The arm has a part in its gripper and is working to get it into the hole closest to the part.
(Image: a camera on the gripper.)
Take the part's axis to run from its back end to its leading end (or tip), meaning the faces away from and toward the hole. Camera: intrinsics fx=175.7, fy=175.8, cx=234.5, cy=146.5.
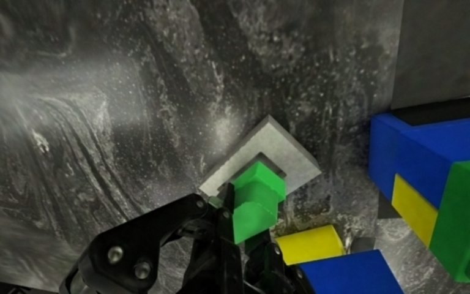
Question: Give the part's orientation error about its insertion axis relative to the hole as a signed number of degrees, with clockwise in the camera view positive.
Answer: -2°
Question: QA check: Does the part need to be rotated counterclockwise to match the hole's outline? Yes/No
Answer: No
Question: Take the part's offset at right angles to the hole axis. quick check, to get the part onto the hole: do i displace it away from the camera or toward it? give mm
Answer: away from the camera, 2.2 mm
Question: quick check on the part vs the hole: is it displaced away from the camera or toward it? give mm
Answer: toward the camera, 2.2 mm
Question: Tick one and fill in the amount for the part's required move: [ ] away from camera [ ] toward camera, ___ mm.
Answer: Away from camera, 2.2 mm
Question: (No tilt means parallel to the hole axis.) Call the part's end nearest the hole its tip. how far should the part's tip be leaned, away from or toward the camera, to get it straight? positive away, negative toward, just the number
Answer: +5°
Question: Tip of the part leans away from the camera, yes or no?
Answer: No
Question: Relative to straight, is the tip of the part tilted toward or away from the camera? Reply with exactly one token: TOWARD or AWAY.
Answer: TOWARD
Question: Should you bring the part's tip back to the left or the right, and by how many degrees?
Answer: The left, 3°
